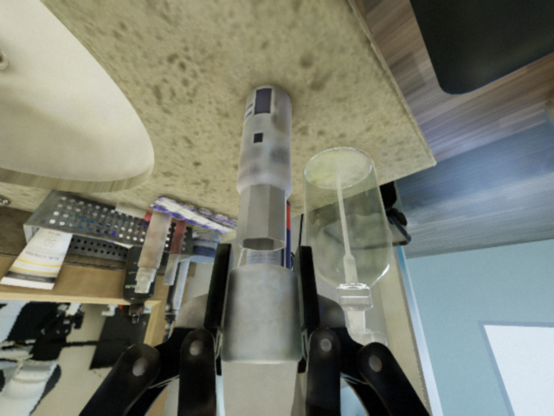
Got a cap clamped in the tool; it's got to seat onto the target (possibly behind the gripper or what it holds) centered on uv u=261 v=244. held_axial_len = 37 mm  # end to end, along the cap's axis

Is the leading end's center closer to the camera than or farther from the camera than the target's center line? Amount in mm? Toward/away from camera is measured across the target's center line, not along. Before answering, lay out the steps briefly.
Leading end at [263, 275], target at [261, 244]
Gap along the axis ≈ 18.4 mm
Pushed straight on, it lands at [264, 241]
Its miss has a component of 3.3 px closer to the camera
Scale that way ≈ 0.52 px/mm
Offset = 3.3 / 0.52 = 6.3 mm
So: closer, 6.3 mm

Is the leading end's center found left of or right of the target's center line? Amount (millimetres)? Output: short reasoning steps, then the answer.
Leading end at [263, 275], target at [261, 244]
Gap along the axis ≈ 18.4 mm
Pushed straight on, it lands at [264, 241]
Its miss has a component of 3.2 px right
Scale that way ≈ 1.76 px/mm
Offset = 3.2 / 1.76 = 1.8 mm
So: right, 1.8 mm

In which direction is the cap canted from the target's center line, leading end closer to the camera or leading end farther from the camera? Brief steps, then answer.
If it were straight, the cap would be seen about 81° from end-on
It's seen about 70° from end-on
Its tail end leans 81 - 70 = 11° closer to the camera, so its leading end points farther from the camera
So: farther

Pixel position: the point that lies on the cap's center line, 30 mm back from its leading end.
[260, 343]

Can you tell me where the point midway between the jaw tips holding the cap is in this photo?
[264, 251]

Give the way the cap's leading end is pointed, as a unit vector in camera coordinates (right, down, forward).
[0.00, -0.79, 0.61]

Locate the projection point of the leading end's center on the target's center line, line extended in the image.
[259, 277]

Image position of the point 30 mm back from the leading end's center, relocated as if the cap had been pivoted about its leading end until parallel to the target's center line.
[259, 343]
